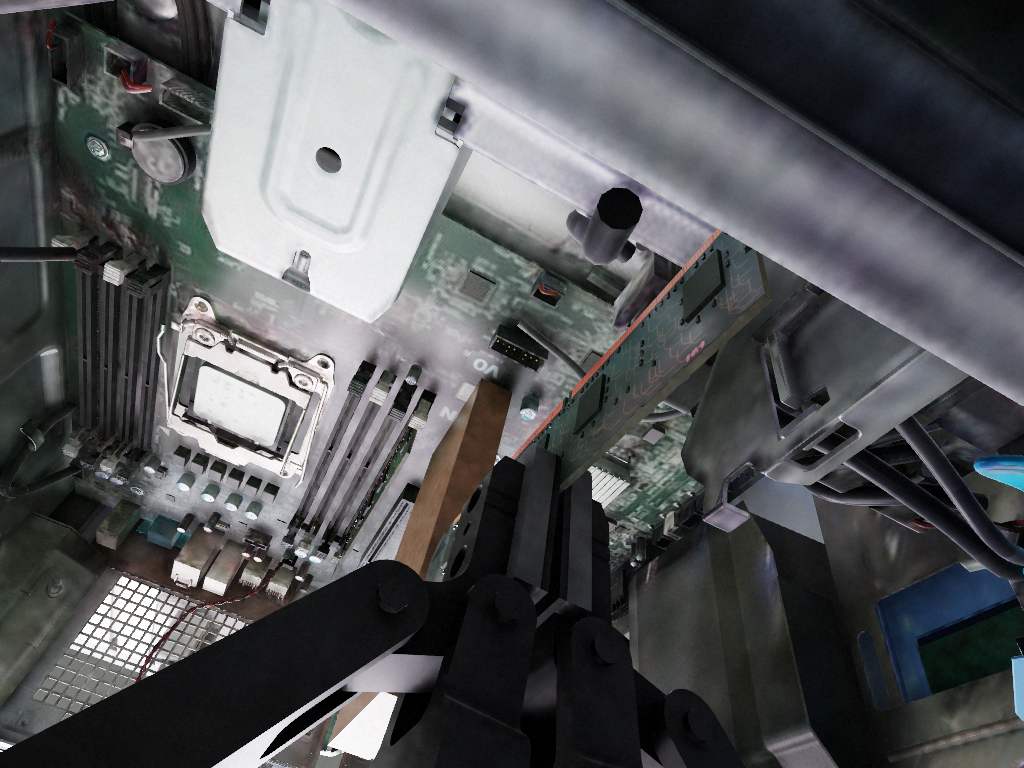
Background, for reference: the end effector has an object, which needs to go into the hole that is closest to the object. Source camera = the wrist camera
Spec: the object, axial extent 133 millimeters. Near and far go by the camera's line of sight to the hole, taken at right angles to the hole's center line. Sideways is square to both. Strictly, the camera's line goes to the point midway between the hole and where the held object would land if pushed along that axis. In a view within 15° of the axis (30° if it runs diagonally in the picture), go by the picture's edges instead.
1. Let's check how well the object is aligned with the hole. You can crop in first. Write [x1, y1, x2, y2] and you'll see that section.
[300, 270, 710, 680]
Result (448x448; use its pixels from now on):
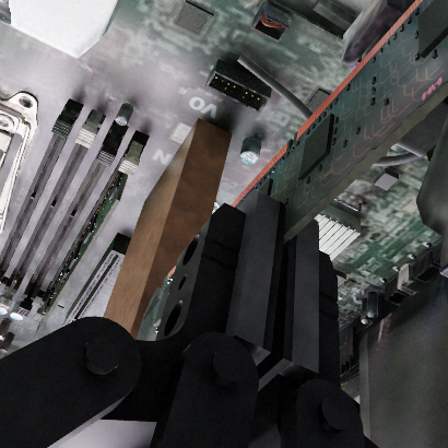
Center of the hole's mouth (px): (145, 343)
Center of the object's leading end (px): (152, 324)
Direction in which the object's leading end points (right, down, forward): [-0.46, 0.59, 0.66]

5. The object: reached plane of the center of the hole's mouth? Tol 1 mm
No
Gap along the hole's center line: 0.0128 m

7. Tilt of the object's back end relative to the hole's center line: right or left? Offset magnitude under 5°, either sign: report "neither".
neither

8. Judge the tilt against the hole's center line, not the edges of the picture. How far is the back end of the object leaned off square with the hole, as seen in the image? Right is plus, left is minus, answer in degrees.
2°

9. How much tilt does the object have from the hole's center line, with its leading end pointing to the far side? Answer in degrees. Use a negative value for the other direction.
1

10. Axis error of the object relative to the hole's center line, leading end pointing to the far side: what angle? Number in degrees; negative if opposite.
1

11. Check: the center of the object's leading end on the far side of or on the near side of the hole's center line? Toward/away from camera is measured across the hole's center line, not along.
Near side

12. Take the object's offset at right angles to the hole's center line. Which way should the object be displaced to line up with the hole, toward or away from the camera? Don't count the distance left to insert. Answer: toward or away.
away
